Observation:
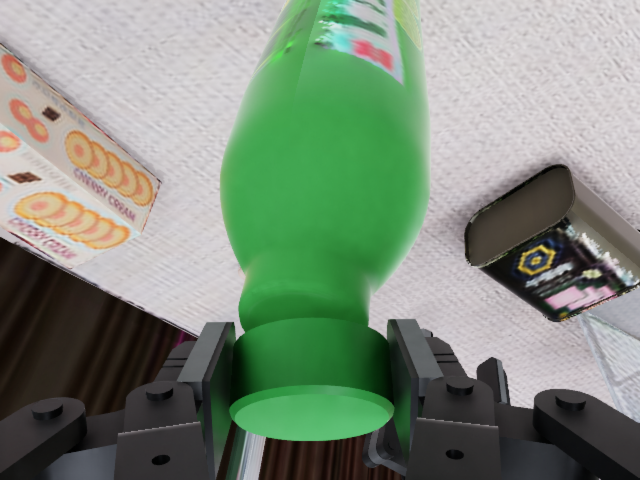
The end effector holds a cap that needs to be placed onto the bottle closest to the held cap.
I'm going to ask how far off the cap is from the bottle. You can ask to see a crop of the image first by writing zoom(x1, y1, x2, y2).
zoom(150, 180, 450, 480)
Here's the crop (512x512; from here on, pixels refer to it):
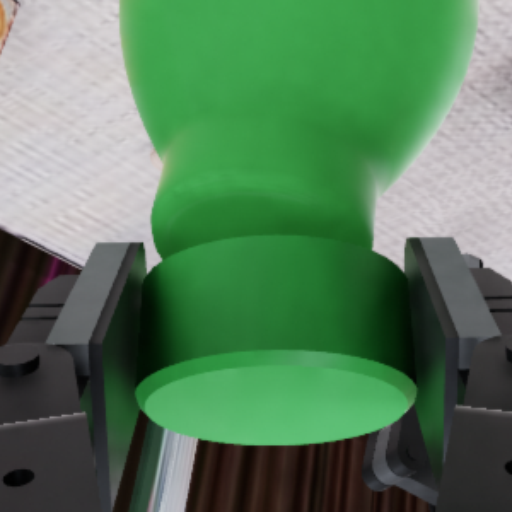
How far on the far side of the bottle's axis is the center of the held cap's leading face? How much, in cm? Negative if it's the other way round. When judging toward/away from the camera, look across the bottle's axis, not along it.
0.41
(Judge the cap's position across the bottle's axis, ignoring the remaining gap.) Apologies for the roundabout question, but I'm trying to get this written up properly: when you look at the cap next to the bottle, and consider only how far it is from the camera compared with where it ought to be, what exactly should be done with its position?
Move it closer to the camera
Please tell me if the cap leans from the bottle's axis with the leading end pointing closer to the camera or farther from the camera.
Closer
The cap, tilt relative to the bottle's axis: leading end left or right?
Left
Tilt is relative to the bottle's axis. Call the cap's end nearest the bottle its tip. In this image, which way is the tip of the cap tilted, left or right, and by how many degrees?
Left, 8 degrees
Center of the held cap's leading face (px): (275, 293)
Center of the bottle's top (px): (258, 250)
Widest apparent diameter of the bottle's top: 220 px
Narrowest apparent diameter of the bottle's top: 123 px
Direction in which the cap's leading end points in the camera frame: [-0.01, -0.84, 0.55]
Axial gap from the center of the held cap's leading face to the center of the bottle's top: 0.45 cm
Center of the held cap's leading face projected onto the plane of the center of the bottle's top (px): (279, 268)
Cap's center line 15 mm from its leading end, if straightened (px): (261, 385)
